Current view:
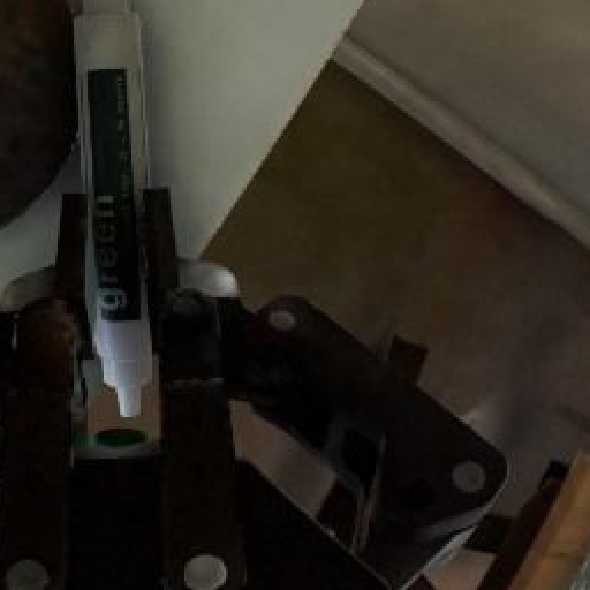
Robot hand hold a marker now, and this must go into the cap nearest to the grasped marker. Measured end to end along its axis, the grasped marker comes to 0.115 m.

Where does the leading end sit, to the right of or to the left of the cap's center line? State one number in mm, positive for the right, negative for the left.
3
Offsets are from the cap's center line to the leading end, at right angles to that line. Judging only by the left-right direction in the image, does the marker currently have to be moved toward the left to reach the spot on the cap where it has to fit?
Yes
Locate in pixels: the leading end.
(130, 420)
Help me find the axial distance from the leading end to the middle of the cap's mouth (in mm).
4 mm
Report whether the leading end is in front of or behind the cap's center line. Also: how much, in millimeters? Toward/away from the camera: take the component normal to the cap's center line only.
behind, 3 mm
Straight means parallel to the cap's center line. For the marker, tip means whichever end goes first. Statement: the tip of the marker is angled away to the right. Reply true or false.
true
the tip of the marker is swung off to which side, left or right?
right
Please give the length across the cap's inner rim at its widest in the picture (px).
49 px
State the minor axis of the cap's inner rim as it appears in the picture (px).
17 px
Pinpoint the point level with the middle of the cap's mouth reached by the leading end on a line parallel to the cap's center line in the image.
(130, 433)
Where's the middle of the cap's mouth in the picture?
(120, 436)
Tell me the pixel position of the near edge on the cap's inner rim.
(120, 445)
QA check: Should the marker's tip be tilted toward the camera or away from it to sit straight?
The tip should be tilted 4° toward the camera.
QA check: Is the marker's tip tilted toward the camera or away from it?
The tip is tilted 4° away from the camera.
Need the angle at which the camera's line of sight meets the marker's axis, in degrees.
67 degrees
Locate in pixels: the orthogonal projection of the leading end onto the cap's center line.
(121, 423)
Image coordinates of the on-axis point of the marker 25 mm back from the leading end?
(125, 334)
